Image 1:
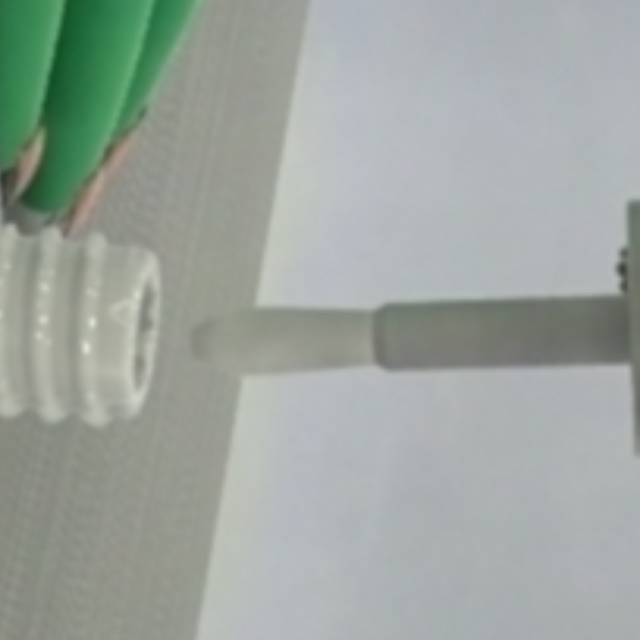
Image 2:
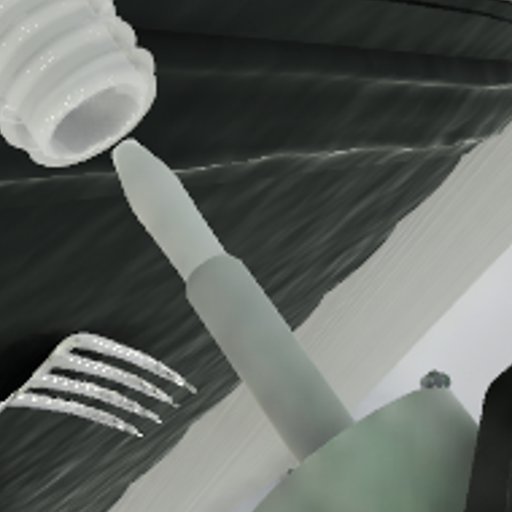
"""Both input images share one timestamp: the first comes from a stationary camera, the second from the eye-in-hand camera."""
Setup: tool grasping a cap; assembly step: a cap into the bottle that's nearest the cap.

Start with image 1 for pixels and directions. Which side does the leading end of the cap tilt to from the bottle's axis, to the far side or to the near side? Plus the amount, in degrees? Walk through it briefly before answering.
If it were straight, the cap would be seen about 82° from end-on
It's seen about 81° from end-on
Its back end leans 82 - 81 = 1° to the near side, so its leading end points to the far side
=> Far side, 1°
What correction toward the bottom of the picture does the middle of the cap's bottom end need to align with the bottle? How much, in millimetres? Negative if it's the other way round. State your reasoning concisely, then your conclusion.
Leading end at [193, 343], bottle at [145, 334]
Gap along the axis ≈ 2.9 mm
Pushed straight in, it lands at [146, 338]
Its miss has a component of 3.7 px toward the bottom of the picture
Scale that way ≈ 16.27 px/mm
Offset = 3.7 / 16.27 = 0.2 mm
=> -0.2
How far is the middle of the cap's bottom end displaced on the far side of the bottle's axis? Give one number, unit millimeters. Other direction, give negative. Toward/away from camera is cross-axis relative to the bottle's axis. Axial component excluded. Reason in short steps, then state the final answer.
Image 1: leading end at [193, 343], bottle at [145, 334]
Image 2: leading end at [124, 150], bottle at [97, 121]
Let g be the gap along the axis, d the offset away from image 1's camera, and s the offset downward in image 1
s ≈ 0.2 mm
In image 1 it looks 3.0 mm out along the axis: 0.99 g + 0.15 d = 3.0
In image 2 it looks 0.4 mm across the axis (right is positive): 1.0 d - 0.1 s = 0.4
Solving: g = 3.0 mm, d = 0.4 mm
=> 0.4
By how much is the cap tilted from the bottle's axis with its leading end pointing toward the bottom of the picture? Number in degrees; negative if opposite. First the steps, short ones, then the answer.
Leading end at [193, 343]
20 mm back along its center line: [515, 333]
If it were straight, that would be at [513, 378]
The difference has a component of 44.8 px toward the top of the picture
At about 16.38 px/mm, that's 44.8 / 16.38 = 2.7 mm
Its back end leans asin(2.7 / 20) = 8° that way, so its leading end points toward the bottom of the picture
=> 8
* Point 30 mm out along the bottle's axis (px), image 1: [628, 386]
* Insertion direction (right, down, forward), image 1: [-0.99, -0.10, 0.05]
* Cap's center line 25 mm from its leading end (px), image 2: [325, 440]
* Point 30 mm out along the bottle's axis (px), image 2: [352, 473]
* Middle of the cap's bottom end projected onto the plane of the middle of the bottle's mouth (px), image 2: [102, 120]
